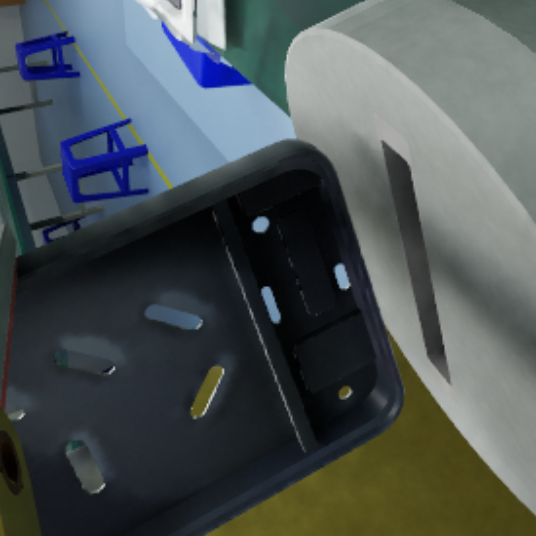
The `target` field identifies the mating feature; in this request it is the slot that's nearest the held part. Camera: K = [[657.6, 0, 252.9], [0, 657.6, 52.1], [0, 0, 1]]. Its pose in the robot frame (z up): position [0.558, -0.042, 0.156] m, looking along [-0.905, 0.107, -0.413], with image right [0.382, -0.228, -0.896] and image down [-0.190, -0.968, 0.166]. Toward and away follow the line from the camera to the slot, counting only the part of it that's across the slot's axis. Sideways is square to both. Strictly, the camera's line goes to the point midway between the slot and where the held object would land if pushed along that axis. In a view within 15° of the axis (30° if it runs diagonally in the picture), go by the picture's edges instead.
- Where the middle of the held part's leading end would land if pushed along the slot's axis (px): (405,253)
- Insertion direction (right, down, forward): [0.88, -0.42, 0.23]
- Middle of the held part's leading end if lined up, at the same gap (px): (379,300)
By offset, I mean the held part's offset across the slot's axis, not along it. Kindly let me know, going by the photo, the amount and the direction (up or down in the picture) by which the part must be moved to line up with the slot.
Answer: Down, 6 mm
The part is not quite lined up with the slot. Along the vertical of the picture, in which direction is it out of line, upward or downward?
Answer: Upward
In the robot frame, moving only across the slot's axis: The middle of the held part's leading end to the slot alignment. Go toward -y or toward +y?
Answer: -y
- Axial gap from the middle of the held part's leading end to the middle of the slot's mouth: 11 mm
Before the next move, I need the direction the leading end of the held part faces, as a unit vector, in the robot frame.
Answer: [0.22, 0.17, -0.96]
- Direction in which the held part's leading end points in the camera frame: [0.90, -0.37, 0.22]
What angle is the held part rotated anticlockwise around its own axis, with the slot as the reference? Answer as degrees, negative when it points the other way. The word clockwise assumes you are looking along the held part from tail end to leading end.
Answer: 15
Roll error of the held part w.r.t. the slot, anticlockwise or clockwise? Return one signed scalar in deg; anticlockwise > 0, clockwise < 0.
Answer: 15
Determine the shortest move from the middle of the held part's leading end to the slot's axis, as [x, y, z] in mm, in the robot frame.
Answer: [2.1, -5.2, -0.8]
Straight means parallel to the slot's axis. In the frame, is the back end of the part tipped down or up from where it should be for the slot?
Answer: up
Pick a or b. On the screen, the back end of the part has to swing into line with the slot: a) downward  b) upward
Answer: a
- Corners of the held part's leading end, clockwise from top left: (317,140), (332,152), (411,403), (393,381)
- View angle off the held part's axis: 77 deg
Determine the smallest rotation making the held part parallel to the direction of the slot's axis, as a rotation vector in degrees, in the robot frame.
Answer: [4, 0, 1]
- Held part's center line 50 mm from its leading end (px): (156,383)
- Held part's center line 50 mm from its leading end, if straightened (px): (162,398)
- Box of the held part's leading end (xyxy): [317, 140, 411, 403]
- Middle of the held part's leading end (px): (365,276)
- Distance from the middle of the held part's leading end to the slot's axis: 6 mm
